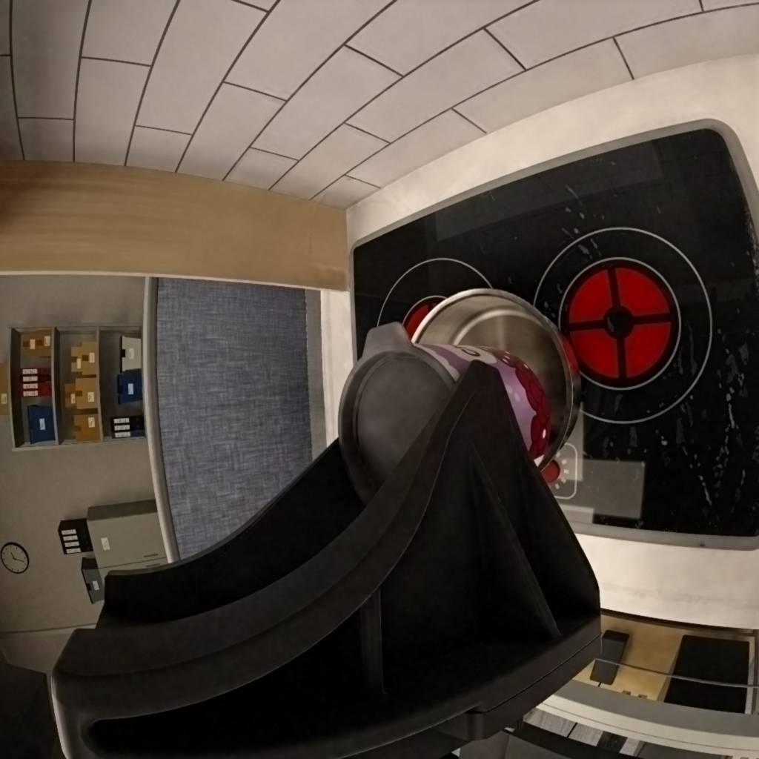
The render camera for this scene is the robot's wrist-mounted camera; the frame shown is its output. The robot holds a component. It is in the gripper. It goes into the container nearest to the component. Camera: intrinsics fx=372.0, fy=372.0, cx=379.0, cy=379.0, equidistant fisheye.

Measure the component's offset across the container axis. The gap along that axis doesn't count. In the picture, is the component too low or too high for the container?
It's too low in the picture.

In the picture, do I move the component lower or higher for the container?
Move it higher in the picture.

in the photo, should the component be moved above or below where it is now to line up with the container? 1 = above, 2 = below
1

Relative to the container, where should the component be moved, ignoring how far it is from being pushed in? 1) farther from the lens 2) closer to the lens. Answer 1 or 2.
1
